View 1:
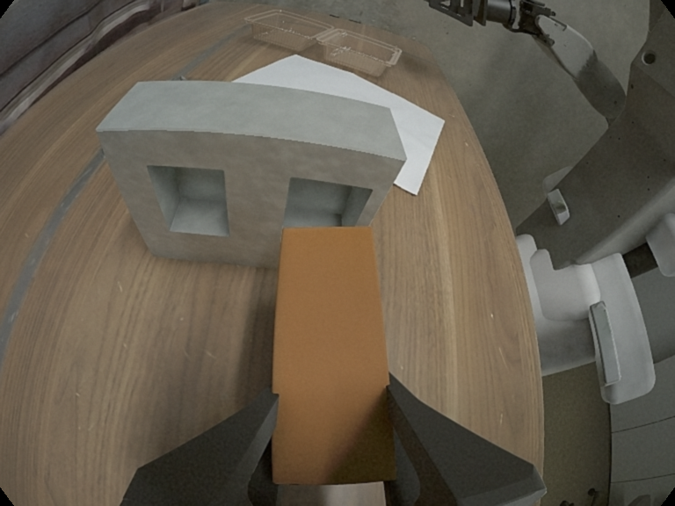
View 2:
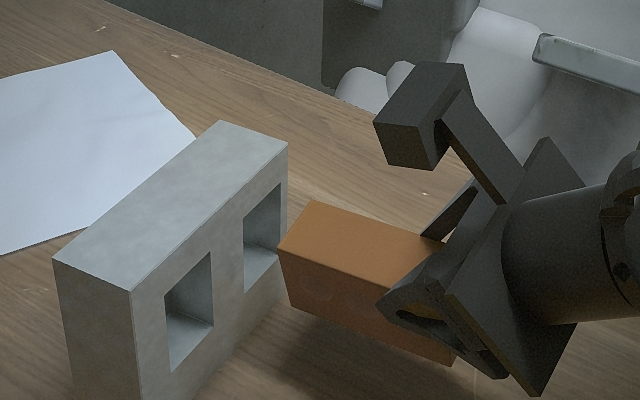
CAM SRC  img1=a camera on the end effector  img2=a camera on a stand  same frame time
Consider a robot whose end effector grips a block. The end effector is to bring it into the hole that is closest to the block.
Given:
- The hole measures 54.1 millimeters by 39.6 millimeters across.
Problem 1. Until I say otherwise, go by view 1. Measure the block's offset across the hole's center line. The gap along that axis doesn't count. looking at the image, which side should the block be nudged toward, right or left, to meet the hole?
left

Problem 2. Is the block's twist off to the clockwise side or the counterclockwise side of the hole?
counterclockwise

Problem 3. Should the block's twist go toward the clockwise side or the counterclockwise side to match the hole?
clockwise

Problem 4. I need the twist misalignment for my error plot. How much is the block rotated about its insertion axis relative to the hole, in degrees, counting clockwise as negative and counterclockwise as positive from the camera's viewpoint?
14°

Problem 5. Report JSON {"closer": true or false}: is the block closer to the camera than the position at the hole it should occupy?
{"closer": false}

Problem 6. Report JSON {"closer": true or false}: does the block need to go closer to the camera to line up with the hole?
{"closer": true}

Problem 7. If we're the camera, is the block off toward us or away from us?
away from us

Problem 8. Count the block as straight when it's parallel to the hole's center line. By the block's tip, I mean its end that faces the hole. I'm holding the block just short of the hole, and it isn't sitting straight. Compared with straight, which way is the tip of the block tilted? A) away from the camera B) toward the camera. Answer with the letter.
A
